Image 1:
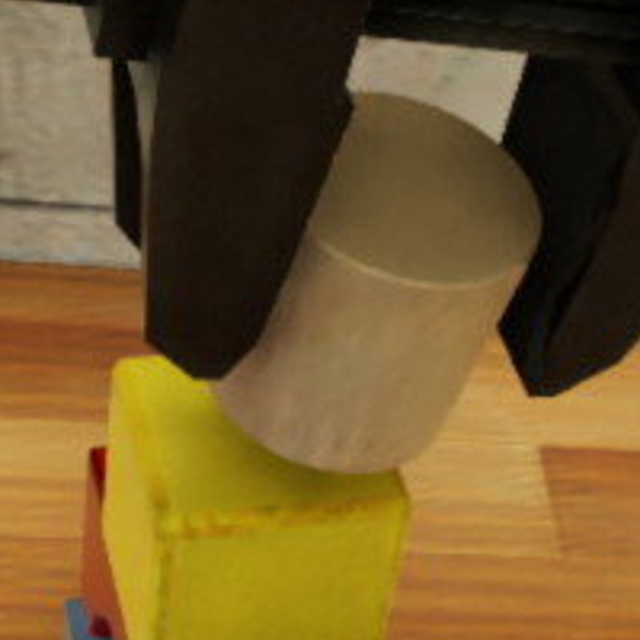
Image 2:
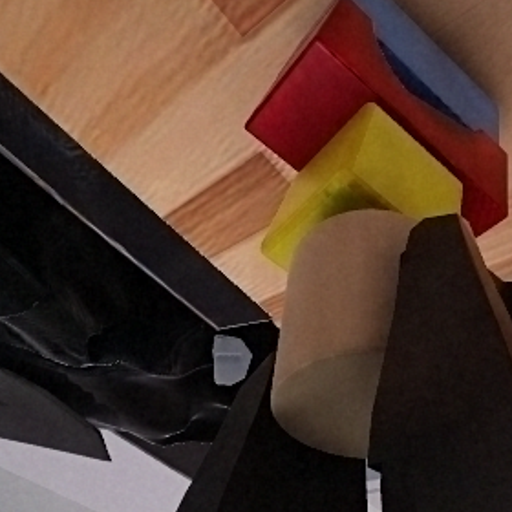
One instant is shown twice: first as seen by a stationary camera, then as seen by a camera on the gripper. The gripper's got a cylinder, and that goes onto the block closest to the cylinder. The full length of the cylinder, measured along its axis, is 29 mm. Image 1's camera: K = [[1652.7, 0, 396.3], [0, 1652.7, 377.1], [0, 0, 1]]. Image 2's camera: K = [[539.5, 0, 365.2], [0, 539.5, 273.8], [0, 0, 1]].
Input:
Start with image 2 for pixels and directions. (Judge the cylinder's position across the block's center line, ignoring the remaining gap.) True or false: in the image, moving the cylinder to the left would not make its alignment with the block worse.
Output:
True
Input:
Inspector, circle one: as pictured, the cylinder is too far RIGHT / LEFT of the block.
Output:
Right
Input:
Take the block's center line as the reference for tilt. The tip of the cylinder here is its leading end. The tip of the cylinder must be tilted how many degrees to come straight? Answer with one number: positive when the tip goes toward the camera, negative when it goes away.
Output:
+3°
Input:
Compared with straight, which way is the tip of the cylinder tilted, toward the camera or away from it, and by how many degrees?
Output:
Away from the camera, 3°
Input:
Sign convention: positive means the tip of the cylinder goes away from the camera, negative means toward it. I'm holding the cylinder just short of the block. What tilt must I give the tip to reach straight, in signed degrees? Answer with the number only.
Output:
-3
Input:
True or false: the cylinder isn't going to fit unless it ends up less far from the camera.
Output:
False
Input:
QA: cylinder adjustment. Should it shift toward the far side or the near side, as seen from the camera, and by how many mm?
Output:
Far side, 5.7 mm
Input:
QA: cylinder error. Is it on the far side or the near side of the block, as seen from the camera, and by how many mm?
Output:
Near side, 5.7 mm
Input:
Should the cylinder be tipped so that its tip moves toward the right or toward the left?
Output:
Its tip should move toward the right.
